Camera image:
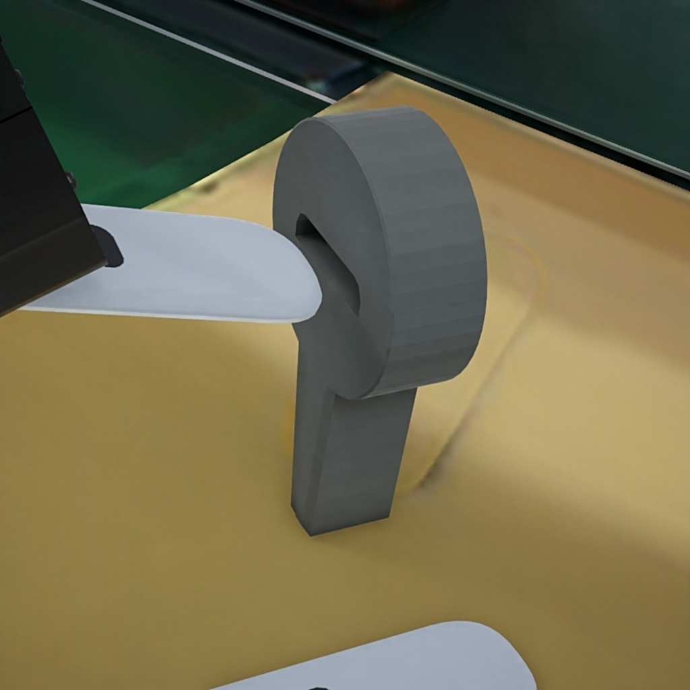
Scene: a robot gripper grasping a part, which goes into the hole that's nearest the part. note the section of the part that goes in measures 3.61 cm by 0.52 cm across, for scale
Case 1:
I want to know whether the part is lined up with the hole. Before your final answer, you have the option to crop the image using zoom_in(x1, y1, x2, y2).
zoom_in(0, 10, 430, 440)
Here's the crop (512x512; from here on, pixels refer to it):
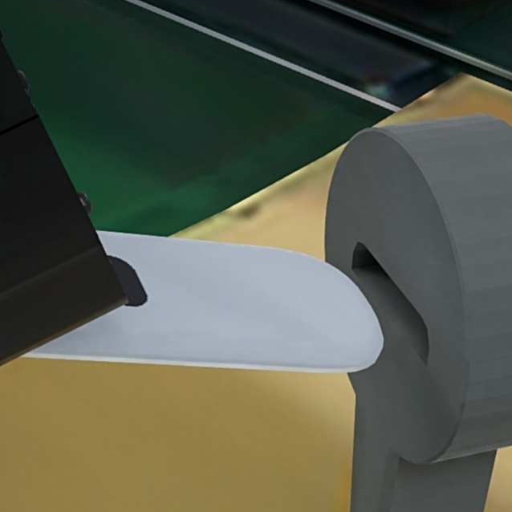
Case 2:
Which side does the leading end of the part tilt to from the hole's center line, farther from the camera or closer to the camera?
farther
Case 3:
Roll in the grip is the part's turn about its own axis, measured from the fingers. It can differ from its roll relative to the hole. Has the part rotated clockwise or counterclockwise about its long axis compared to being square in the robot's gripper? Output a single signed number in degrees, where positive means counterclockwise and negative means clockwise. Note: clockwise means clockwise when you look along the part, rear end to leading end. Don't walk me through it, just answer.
-1
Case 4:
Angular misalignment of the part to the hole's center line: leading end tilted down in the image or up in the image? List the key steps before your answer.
Leading end at (370, 311)
50 mm back along its center line: (156, 295)
If it were straight, that would be at (146, 350)
The difference has a component of 51.6 px up in the image
At about 4.99 px/mm, that's 51.6 / 4.99 = 10.3 mm
Its rear end leans asin(10.3 / 50) = 12° that way, so its leading end points down in the image
=> down
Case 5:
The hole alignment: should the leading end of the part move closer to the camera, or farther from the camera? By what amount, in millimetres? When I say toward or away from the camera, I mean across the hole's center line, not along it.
farther, 8.9 mm
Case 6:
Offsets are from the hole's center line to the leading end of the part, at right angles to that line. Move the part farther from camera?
Yes
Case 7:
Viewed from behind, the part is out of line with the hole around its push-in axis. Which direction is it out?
Clockwise
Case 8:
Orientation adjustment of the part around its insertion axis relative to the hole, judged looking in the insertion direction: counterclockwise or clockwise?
counterclockwise
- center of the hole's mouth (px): (389, 297)
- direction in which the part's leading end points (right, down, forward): [0.84, 0.04, 0.54]
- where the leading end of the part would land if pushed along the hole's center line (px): (407, 305)
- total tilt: 15 degrees
